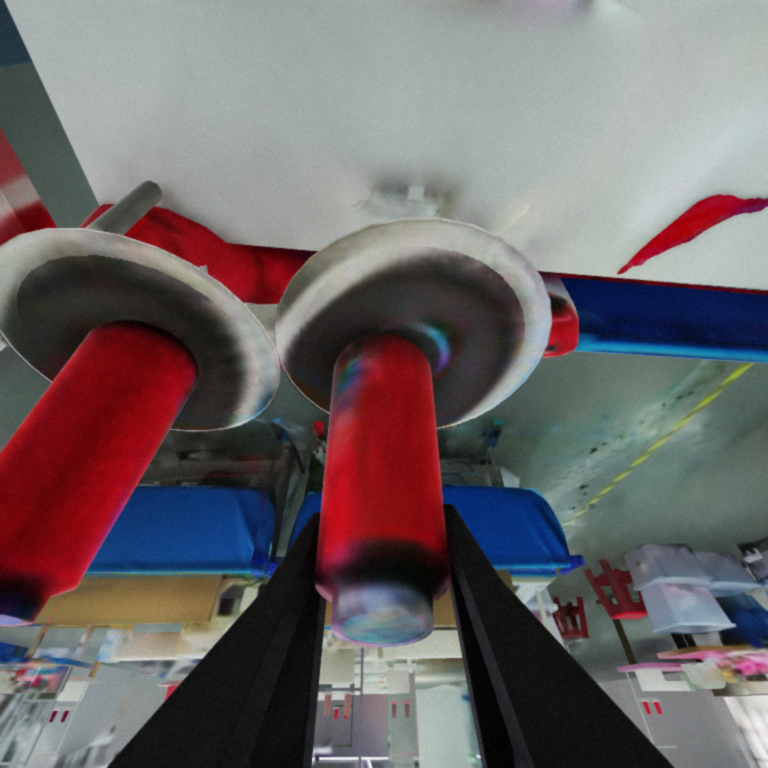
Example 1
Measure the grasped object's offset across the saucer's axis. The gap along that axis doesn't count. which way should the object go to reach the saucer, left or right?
right

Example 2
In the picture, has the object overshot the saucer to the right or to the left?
It has overshot to the left.

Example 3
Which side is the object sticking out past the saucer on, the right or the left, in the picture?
left

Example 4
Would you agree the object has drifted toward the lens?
No

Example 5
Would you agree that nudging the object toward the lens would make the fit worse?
No

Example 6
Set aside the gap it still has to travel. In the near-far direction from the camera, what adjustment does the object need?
Move it nearer the camera.

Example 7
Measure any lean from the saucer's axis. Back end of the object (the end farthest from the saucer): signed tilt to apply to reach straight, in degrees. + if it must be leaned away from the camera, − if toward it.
9.8°

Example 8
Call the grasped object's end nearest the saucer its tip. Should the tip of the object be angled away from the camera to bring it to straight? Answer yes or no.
no

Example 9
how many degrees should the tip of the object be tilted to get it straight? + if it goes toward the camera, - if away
+9.8°
